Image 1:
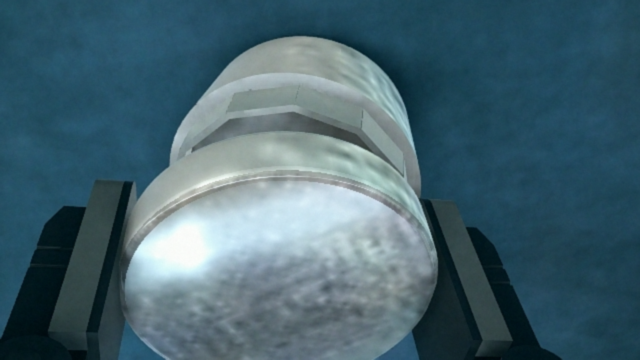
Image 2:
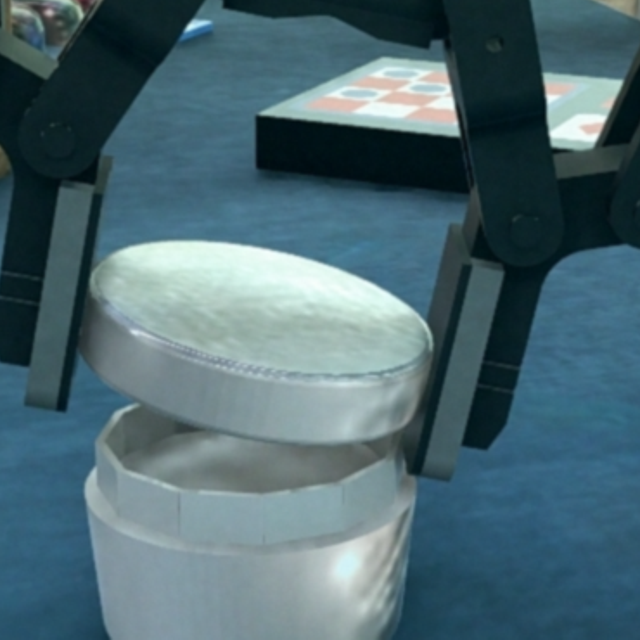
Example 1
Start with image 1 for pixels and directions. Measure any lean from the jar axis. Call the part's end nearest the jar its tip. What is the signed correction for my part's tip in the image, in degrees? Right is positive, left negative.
12°
